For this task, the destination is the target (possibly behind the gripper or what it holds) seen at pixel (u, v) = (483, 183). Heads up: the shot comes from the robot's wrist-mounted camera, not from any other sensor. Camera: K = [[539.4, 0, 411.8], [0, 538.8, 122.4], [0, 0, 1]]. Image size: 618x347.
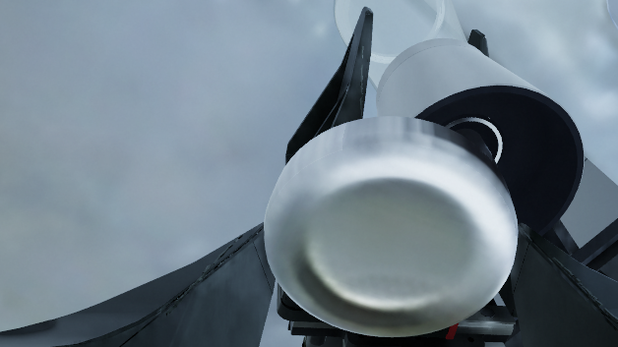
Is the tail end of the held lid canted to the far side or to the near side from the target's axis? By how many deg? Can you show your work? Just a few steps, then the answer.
Leading end at [392, 221]
10 mm back along its center line: [390, 246]
If it were straight, that would be at [398, 246]
The difference has a component of 1.7 px to the near side
At about 3.0 px/mm, that's 1.7 / 3.0 = 0.6 mm
Its tail end leans asin(0.6 / 10) = 3° that way, so its leading end points to the far side
Final answer: 3° to the near side
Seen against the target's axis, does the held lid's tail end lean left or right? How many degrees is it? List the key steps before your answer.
Leading end at [392, 221]
10 mm back along its center line: [390, 246]
If it were straight, that would be at [398, 246]
The difference has a component of 6.8 px left
At about 3.94 px/mm, that's 6.8 / 3.94 = 1.7 mm
Its tail end leans asin(1.7 / 10) = 10° that way, so its leading end points right
Final answer: 10° left
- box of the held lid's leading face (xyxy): [271, 116, 512, 306]
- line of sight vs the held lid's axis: 39°
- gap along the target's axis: 7.0 mm
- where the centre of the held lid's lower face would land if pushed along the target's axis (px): [388, 206]
